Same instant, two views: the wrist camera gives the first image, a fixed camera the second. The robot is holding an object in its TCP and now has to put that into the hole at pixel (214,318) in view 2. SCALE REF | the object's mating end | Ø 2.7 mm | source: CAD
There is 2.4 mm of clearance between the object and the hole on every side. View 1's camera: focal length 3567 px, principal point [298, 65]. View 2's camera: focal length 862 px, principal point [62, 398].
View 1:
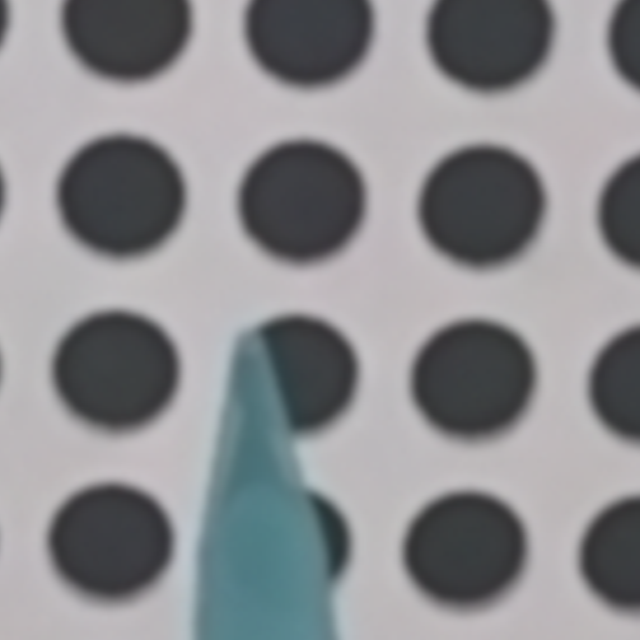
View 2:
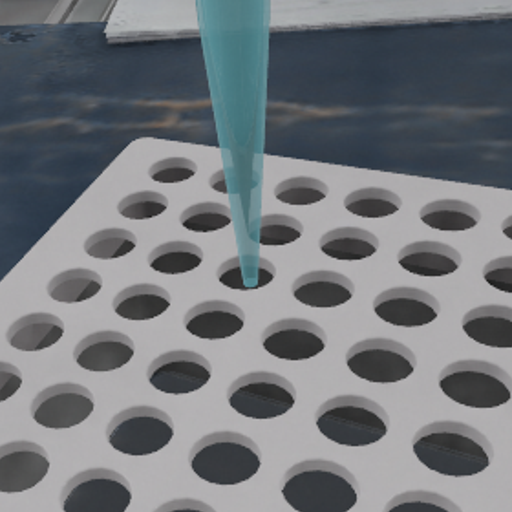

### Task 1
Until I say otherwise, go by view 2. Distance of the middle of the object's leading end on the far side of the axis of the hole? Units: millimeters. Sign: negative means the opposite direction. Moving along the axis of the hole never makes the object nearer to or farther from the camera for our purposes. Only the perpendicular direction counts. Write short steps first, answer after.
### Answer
View 2: leading end at [250, 282], hole at [214, 318]
View 1: leading end at [248, 341], hole at [121, 199]
Let g be the gap along the axis, d the offset away from view 2's camera, and s the offset to the right in view 2
s ≈ 4.4 mm
In view 2 it looks 3.8 mm out along the axis: 0.76 g + 0.65 d - 0.02 s = 3.8
In view 1 it looks 7.9 mm out along the axis: 0.21 g - 0.91 d - 0.36 s = 7.9
Solving: g = 11.7 mm, d = -7.7 mm
Answer: -7.7
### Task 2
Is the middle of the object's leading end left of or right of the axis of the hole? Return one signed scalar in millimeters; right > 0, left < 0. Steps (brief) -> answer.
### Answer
Leading end at [250, 282], hole at [214, 318]
Gap along the axis ≈ 11.6 mm
Pushed straight in, it lands at [250, 358]
Its miss has a component of 35.5 px right
Scale that way ≈ 8.11 px/mm
Offset = 35.5 / 8.11 = 4.4 mm
Answer: 4.4
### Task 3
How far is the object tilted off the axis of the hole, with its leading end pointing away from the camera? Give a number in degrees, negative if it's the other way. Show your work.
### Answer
If it were straight, the object would be seen about 52° from end-on
It's seen about 48° from end-on
Its back end leans 52 - 48 = 4° closer to the camera, so its leading end points farther from the camera
Answer: 4
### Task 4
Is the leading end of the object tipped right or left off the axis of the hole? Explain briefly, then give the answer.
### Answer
Leading end at [250, 282]
30 mm back along its center line: [235, 25]
If it were straight, that would be at [250, 13]
The difference has a component of 15.6 px left
At about 11.69 px/mm, that's 15.6 / 11.69 = 1.3 mm
Its back end leans asin(1.3 / 30) = 2° that way, so its leading end points right
Answer: right
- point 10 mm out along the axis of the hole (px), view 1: [121, 237]
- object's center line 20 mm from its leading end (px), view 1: [255, 472]
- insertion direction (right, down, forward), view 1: [-0.05, -0.18, 0.98]
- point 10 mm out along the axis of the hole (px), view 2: [211, 255]
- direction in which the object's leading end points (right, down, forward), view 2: [0.21, 0.65, 0.73]
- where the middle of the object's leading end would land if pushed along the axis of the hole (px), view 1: [240, 290]
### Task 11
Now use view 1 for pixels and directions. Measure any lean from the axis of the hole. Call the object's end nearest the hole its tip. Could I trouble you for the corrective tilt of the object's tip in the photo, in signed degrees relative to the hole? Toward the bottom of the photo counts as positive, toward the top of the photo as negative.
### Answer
+5°
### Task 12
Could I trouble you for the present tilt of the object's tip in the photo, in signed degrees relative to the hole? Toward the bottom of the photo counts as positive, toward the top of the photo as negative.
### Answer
-5°
